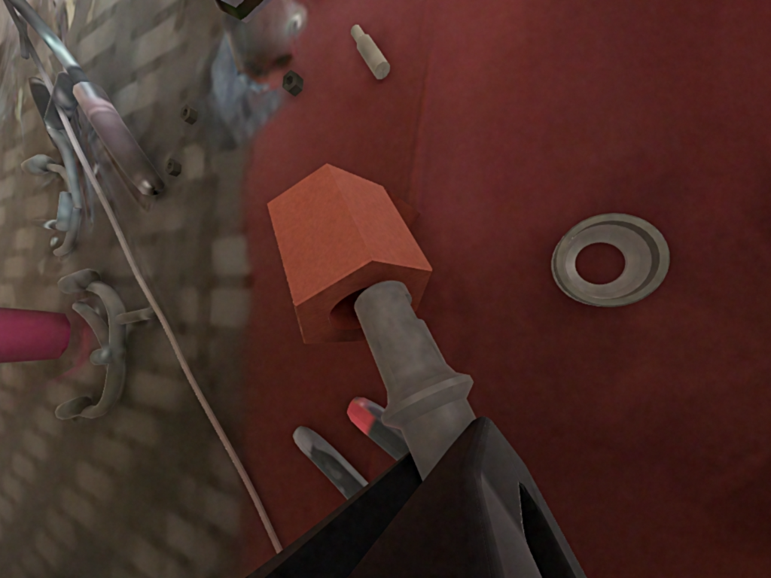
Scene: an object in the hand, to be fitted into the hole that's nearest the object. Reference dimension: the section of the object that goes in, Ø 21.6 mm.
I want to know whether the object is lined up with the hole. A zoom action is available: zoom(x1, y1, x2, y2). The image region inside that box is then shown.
zoom(190, 150, 540, 500)
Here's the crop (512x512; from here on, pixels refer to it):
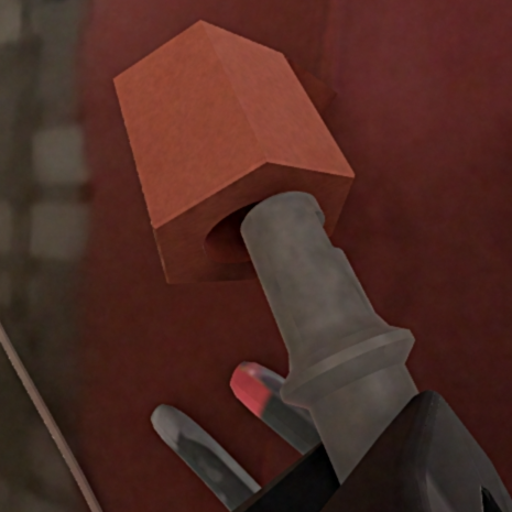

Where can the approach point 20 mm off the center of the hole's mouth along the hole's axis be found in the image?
[293, 316]

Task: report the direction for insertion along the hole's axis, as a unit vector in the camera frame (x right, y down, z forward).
[-0.37, -0.78, 0.50]

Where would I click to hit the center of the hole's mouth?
[258, 232]

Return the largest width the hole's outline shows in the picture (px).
114 px

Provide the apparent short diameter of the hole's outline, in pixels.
53 px

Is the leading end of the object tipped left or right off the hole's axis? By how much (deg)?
0°

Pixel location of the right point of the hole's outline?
[310, 210]

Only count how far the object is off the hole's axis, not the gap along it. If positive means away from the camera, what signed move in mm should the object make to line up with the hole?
+7.8 mm

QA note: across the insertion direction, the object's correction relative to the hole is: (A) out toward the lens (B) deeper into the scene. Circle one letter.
B

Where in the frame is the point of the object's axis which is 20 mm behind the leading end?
[318, 303]

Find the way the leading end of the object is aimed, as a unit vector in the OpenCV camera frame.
[-0.38, -0.79, 0.49]

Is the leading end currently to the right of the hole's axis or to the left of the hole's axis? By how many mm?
right, 5.2 mm

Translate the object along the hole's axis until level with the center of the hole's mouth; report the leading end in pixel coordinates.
[274, 206]

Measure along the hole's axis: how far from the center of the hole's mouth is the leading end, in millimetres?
1.9 mm

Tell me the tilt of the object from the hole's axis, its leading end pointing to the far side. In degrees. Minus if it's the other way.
0

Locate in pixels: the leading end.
[277, 213]
